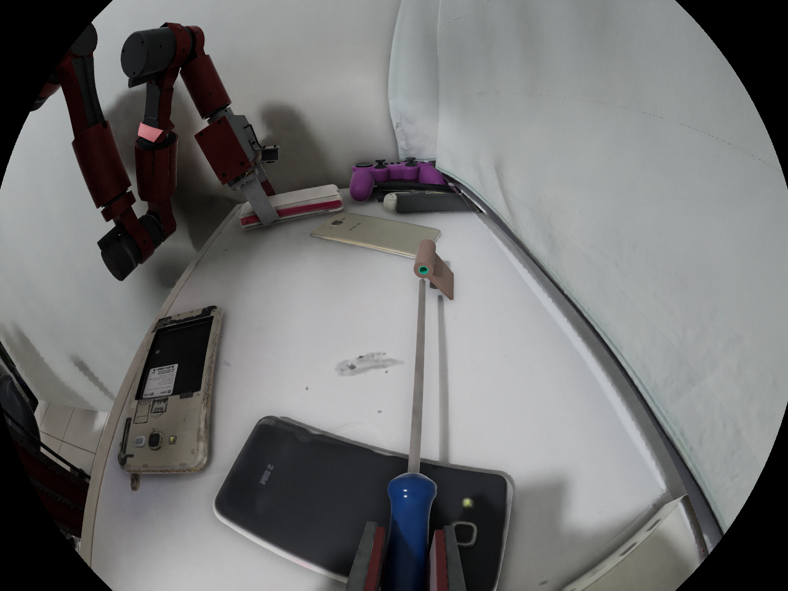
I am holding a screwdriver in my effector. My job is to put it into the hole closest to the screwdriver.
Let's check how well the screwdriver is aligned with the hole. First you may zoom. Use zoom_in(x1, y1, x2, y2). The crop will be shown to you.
zoom_in(390, 230, 490, 330)
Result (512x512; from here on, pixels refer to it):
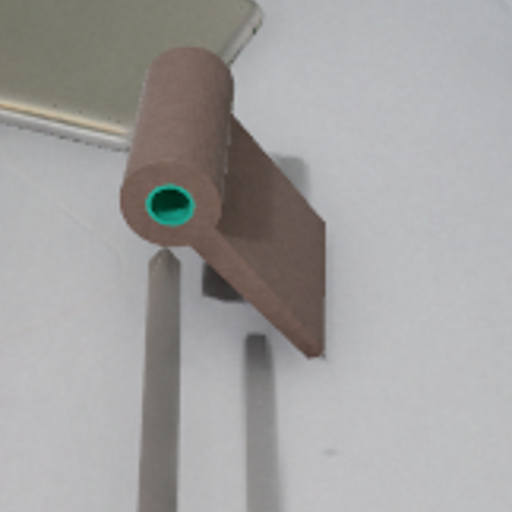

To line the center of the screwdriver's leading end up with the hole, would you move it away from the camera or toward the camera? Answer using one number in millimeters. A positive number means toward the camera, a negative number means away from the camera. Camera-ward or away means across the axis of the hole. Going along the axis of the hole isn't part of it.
-1

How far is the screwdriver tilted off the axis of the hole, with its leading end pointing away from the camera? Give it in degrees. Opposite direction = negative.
1

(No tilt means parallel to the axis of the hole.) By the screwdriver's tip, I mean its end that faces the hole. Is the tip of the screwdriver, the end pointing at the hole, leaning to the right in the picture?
No

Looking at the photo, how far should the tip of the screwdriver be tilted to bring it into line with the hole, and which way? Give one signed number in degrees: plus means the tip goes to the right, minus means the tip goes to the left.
5°
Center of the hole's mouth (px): (170, 205)
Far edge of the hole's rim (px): (167, 222)
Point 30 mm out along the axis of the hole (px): (150, 324)
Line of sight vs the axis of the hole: 33°
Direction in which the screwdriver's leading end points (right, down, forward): [0.09, -0.61, 0.78]
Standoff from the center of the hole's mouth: 12 mm
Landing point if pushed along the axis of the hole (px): (172, 201)
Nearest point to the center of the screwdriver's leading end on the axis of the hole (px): (162, 250)
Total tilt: 5°
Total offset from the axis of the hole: 1 mm
